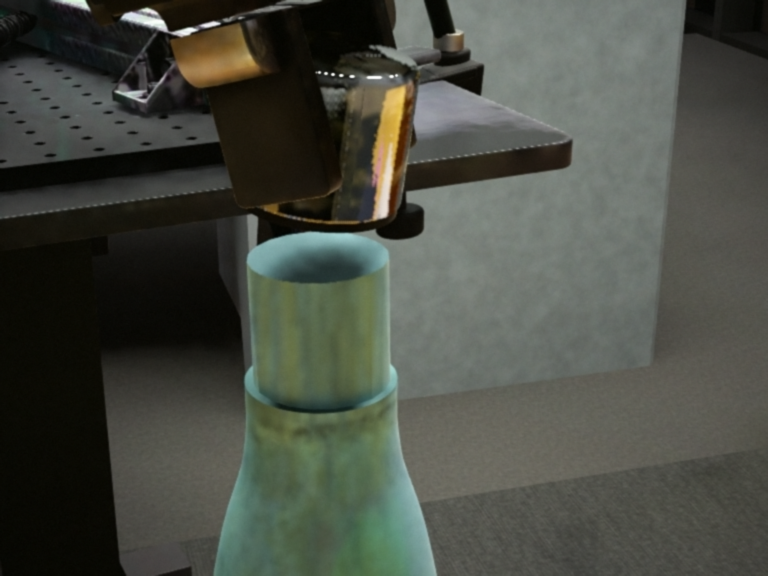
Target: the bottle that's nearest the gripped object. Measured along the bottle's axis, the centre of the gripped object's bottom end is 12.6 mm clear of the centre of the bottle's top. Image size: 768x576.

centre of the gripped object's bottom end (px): (315, 202)
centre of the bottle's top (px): (317, 255)
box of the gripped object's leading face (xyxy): [233, 172, 396, 234]
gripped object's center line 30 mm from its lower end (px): (330, 70)
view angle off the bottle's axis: 69.1°
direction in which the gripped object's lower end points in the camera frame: [-0.12, 0.90, 0.42]
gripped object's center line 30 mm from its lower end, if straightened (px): (313, 67)
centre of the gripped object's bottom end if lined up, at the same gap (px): (316, 202)
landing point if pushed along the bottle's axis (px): (316, 255)

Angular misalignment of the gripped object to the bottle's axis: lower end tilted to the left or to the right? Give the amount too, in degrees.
left, 6.9°

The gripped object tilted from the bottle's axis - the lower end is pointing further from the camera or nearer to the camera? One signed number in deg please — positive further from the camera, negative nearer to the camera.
2.9

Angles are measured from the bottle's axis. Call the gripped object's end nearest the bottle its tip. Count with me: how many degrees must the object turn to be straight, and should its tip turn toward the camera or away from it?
2.9 degrees, toward the camera.
